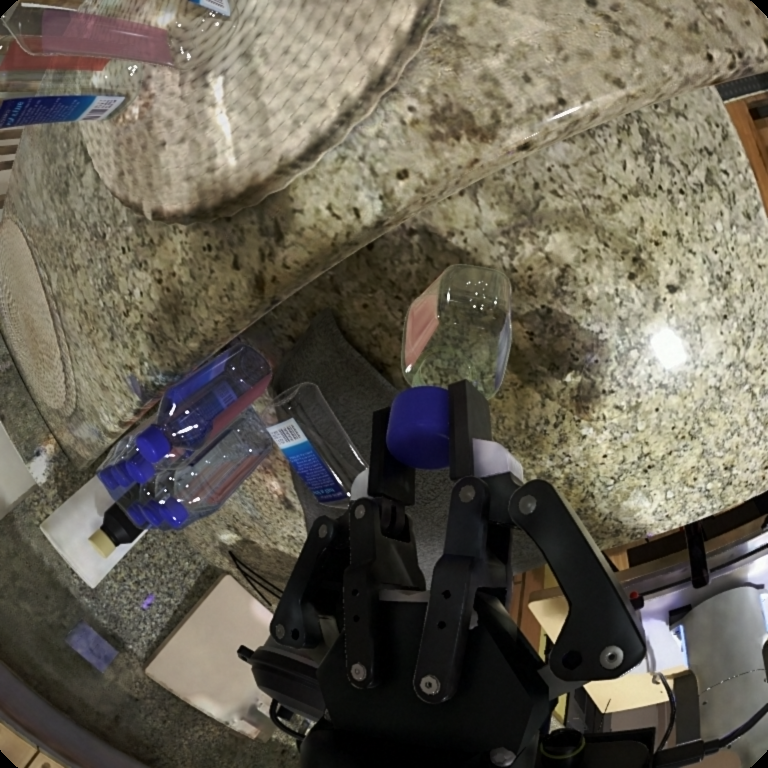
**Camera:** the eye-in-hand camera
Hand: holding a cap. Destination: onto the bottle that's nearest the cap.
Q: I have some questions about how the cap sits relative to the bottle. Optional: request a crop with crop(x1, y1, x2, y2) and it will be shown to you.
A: crop(330, 320, 510, 500)
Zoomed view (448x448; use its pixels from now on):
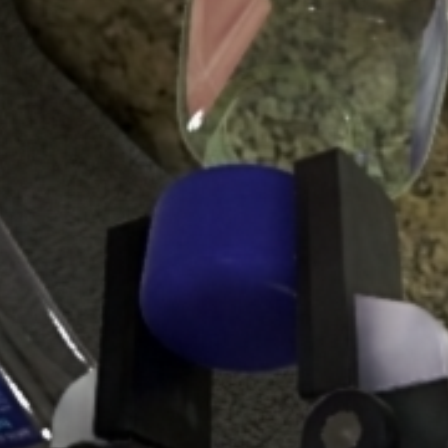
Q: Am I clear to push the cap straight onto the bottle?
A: No. Swing the cap's rear end 13° left and 17° towards the camera, pivoting on its leading end. Move the cap 2 mm away from the camera. Then guide it straight on.
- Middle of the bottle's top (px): (270, 174)
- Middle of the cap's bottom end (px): (249, 227)
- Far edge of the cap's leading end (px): (222, 278)
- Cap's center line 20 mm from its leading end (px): (237, 332)
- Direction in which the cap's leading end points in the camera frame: [0.17, -0.73, 0.66]
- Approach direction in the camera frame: [0.32, -0.45, 0.83]
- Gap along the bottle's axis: 22 mm
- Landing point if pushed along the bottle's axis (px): (274, 166)
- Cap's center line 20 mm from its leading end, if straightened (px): (219, 299)
